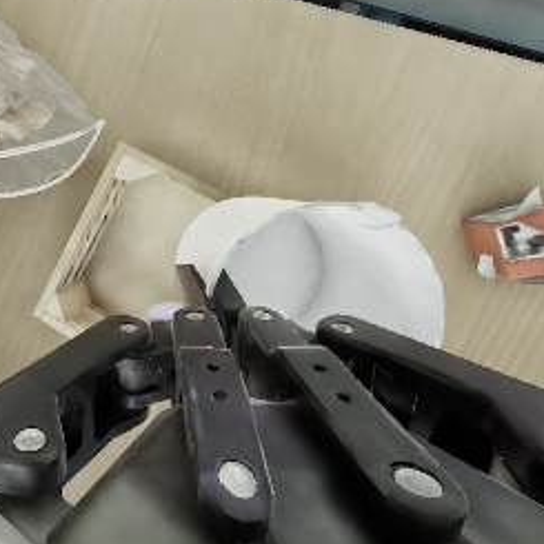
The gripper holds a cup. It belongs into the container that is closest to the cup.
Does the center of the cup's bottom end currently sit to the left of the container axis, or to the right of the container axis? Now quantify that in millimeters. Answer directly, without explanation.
Right, 18.3 mm
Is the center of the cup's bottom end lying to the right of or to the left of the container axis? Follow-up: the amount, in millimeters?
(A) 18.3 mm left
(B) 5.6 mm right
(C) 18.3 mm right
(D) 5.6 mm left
C
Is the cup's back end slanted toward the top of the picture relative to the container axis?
No
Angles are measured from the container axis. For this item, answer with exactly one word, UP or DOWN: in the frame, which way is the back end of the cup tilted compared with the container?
DOWN
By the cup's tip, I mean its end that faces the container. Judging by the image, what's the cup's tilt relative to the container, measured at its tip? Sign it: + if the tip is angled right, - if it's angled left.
-13°
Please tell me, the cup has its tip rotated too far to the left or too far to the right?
Too far to the left.
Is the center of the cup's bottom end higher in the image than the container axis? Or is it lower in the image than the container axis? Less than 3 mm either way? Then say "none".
Higher
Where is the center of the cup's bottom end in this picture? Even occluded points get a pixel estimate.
(242, 263)
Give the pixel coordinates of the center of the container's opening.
(203, 304)
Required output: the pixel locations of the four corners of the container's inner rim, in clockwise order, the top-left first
(123, 153), (400, 295), (288, 464), (42, 311)
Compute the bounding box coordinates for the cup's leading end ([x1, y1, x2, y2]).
[176, 197, 310, 327]
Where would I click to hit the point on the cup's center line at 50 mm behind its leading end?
(282, 291)
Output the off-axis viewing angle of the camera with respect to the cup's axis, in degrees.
20 degrees
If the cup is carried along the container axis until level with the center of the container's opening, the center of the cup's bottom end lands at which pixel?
(241, 260)
